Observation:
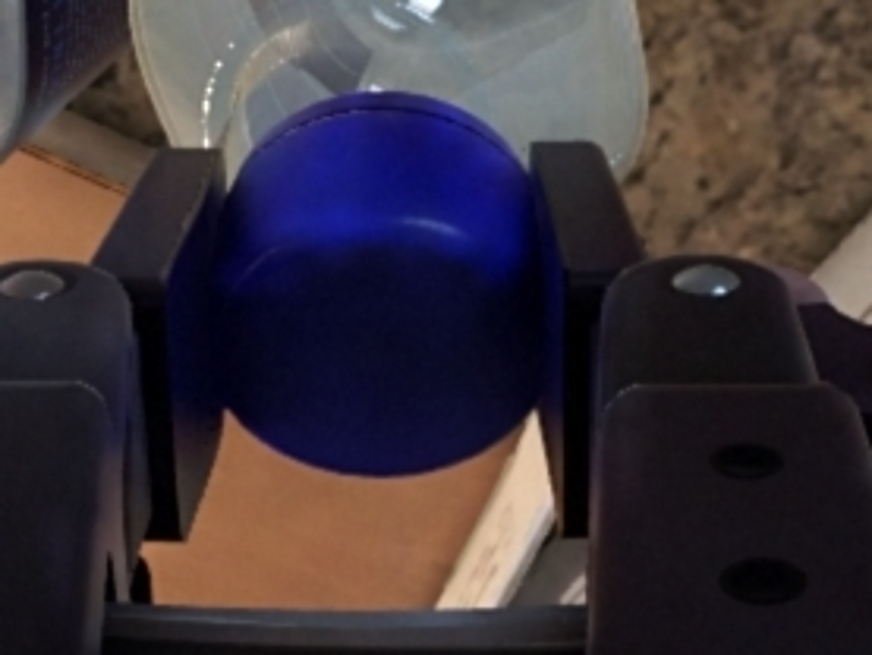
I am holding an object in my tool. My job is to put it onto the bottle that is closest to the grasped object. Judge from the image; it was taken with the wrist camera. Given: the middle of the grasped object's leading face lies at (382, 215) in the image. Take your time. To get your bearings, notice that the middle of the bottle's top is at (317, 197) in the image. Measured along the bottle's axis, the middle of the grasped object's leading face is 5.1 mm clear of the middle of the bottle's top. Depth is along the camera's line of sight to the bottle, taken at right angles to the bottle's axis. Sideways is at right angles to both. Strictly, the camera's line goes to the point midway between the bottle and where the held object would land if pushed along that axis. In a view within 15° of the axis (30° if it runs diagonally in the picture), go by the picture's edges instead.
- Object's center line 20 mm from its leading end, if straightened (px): (349, 312)
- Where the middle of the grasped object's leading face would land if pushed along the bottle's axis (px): (389, 195)
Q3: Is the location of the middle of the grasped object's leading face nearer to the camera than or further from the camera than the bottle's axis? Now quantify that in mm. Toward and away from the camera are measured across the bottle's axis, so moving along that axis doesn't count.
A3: Nearer, 3 mm
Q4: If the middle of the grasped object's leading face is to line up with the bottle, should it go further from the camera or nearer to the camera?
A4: Further
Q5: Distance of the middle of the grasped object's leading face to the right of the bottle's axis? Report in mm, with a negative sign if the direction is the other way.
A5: +6
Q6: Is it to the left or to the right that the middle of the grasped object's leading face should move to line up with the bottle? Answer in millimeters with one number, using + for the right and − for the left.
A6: -6
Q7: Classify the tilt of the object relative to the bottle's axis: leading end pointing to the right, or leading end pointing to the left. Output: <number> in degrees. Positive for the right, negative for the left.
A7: -10
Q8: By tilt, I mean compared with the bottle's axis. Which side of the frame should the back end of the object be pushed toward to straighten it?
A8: Left
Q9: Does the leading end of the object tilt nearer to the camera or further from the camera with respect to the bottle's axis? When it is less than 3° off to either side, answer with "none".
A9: Nearer
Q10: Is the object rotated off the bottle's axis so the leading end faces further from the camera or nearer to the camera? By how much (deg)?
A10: Nearer, 9°
